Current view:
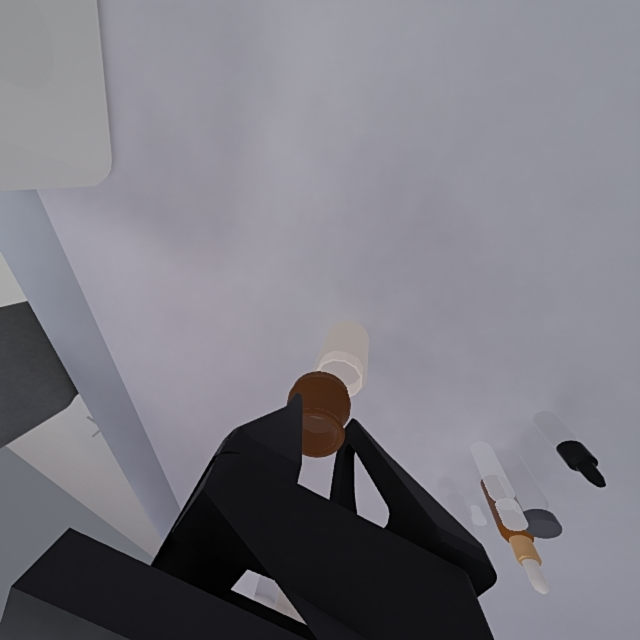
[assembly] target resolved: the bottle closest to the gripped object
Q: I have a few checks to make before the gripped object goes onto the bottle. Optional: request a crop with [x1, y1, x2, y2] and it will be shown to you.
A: [250, 330, 380, 460]
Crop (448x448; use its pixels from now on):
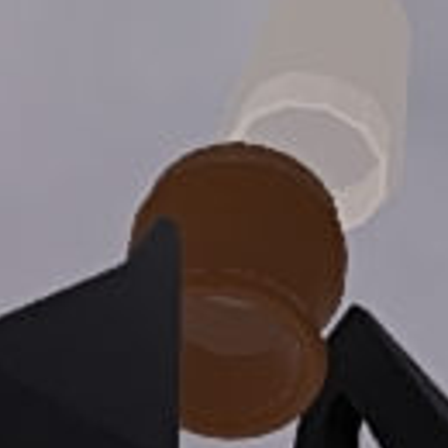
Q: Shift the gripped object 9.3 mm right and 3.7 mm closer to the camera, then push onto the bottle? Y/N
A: No. Swing the gripped object's tail end 6 degrees left and 5 degrees farther from the camera, pivoting on its leading end. Then make that move, and slide it straight on.
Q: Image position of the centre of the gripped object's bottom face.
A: (241, 227)
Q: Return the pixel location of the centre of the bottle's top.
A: (305, 170)
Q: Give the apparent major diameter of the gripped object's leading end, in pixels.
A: 196 px
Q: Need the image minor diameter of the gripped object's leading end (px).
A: 162 px
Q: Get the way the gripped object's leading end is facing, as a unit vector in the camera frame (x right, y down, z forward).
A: [0.10, -0.33, 0.94]
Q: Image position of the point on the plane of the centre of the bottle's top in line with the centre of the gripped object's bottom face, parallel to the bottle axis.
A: (259, 171)
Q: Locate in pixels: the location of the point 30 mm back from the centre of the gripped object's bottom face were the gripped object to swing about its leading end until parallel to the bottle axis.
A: (202, 352)
